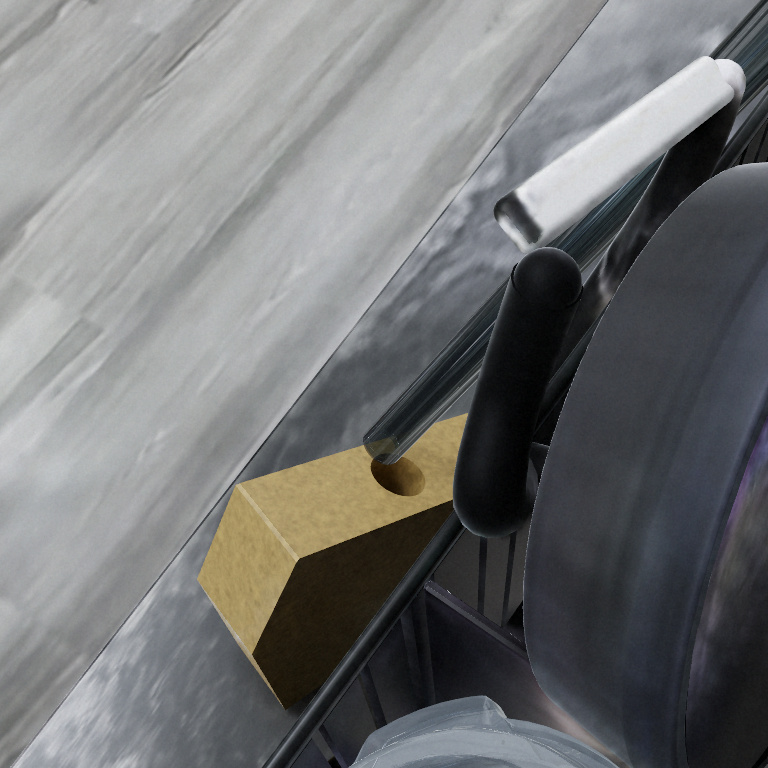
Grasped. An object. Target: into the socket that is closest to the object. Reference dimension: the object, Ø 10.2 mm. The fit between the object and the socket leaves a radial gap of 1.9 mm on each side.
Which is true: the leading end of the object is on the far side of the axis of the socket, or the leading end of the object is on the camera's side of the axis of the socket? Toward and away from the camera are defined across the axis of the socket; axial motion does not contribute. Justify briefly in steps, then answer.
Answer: Leading end at [381, 446], socket at [398, 474]
Gap along the axis ≈ 2.6 mm
Pushed straight in, it lands at [378, 453]
Its miss has a component of 9.0 px away from the camera
Scale that way ≈ 2.62 px/mm
Offset = 9.0 / 2.62 = 3.4 mm
Final answer: far side
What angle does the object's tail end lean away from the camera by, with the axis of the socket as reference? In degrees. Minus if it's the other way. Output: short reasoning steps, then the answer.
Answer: If it were straight, the object would be seen about 52° from end-on
It's seen about 44° from end-on
Its tail end leans 52 - 44 = 8° towards the camera, so its leading end points away from the camera
Final answer: -8
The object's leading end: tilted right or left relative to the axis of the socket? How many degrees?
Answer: left, 12 degrees
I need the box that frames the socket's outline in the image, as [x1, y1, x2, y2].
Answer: [370, 453, 425, 496]
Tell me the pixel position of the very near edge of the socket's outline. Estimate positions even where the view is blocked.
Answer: [389, 491]
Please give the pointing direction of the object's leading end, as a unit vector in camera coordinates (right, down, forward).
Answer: [-0.48, 0.55, 0.68]
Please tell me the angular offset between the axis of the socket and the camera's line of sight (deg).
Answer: 51 degrees
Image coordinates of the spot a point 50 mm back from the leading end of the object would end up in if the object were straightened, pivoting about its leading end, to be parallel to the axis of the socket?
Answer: [466, 278]
